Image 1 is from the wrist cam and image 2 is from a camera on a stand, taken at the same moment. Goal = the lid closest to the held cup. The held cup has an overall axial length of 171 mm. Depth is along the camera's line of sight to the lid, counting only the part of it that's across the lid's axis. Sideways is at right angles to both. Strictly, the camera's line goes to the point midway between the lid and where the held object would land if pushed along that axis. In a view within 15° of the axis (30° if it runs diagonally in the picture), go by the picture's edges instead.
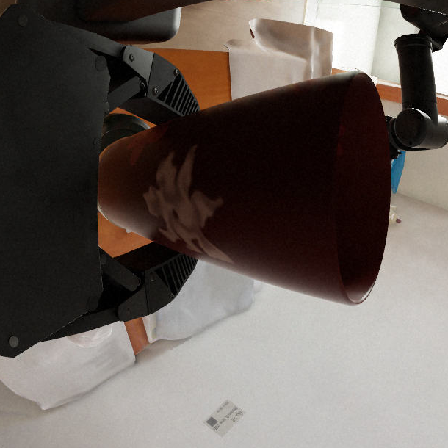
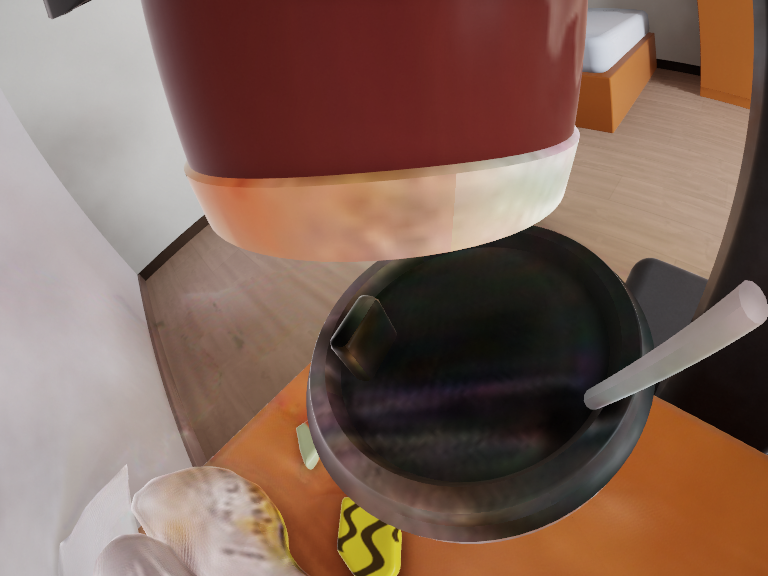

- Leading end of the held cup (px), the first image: (129, 183)
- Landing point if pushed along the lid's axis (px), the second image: (437, 304)
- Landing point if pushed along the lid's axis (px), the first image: (110, 168)

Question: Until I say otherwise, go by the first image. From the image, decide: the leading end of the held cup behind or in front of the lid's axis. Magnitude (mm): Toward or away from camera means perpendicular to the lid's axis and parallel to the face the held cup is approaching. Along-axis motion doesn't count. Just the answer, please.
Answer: In front, 9.5 mm

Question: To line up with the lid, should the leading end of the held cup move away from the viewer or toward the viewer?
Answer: Away

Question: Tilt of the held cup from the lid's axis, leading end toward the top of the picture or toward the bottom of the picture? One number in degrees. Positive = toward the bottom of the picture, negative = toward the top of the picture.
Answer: 14.8
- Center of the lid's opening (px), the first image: (121, 168)
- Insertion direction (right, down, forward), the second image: [0.34, 0.66, 0.66]

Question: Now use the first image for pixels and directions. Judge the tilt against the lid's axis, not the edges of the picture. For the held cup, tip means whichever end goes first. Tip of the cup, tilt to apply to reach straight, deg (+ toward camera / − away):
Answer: 8.3°
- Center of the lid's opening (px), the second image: (465, 330)
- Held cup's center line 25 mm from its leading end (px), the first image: (145, 183)
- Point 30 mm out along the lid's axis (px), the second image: (432, 228)
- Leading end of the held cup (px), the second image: (383, 168)
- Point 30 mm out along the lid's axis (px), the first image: (136, 178)
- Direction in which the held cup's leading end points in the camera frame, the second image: [0.08, 0.79, 0.61]
